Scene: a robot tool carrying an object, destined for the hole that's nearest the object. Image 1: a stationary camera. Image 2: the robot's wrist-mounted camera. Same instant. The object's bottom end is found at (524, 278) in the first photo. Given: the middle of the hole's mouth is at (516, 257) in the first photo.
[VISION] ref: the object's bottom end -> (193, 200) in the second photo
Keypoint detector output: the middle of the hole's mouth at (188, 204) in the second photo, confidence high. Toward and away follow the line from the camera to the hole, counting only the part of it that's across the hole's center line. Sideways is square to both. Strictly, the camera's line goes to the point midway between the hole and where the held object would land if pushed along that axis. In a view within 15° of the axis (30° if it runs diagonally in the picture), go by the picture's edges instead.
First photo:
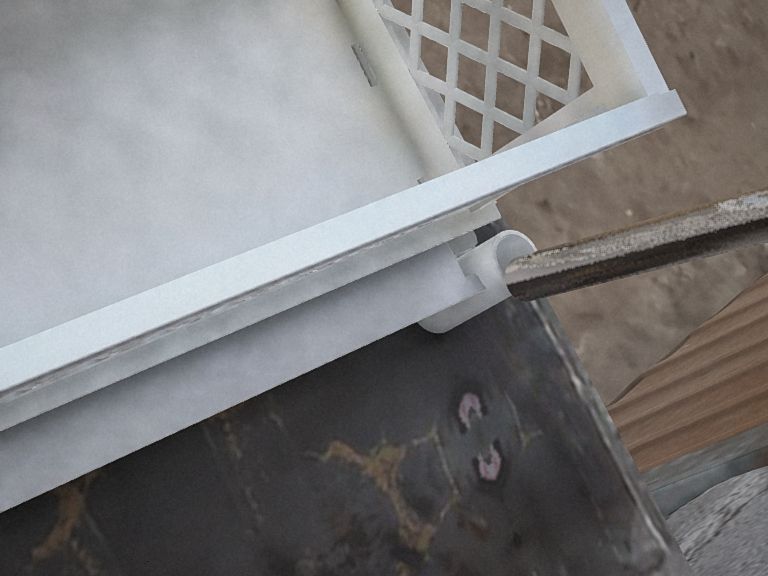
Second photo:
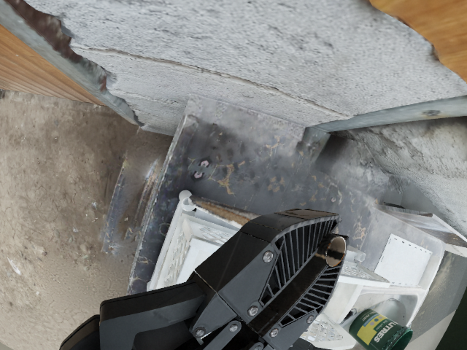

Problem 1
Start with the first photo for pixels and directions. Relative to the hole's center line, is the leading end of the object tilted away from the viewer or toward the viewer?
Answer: away
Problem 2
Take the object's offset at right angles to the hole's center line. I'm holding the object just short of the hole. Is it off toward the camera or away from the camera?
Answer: It's off toward the camera.
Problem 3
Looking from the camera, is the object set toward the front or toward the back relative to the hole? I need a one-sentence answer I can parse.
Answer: It is set toward the front.
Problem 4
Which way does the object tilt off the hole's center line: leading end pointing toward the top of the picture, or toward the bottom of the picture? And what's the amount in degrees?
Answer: up, 8 deg
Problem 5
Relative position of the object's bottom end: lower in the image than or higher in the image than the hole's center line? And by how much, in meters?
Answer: lower, 0.007 m
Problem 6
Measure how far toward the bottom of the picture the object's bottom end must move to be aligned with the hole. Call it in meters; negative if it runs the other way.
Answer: -0.007
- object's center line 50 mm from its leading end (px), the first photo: (610, 255)
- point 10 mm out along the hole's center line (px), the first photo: (533, 247)
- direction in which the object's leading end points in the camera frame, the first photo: [-0.48, 0.14, 0.86]
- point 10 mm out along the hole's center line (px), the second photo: (189, 205)
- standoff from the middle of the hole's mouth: 0.003 m
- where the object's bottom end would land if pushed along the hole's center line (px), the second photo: (193, 199)
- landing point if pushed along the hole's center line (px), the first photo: (518, 281)
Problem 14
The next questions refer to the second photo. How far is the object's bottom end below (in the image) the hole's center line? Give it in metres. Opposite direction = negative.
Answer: -0.005
